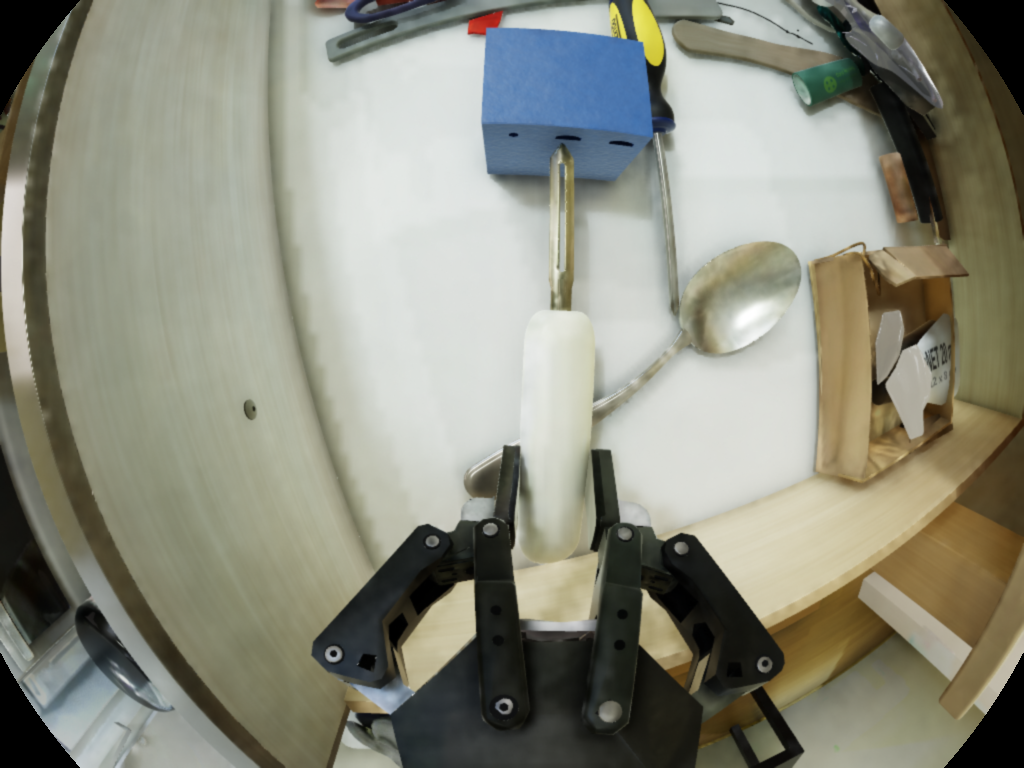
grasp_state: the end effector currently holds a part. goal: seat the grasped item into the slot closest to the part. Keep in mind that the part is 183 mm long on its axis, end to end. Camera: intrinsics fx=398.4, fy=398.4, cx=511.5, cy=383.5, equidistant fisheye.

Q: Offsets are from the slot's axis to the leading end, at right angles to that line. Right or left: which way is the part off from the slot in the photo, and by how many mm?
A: Left, 3 mm
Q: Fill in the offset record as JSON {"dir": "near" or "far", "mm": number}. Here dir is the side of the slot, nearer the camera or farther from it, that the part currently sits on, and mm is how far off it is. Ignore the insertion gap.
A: {"dir": "far", "mm": 2}
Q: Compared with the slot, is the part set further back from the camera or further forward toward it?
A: Further back
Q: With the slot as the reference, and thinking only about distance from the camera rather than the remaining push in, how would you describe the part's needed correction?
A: Closer to the camera
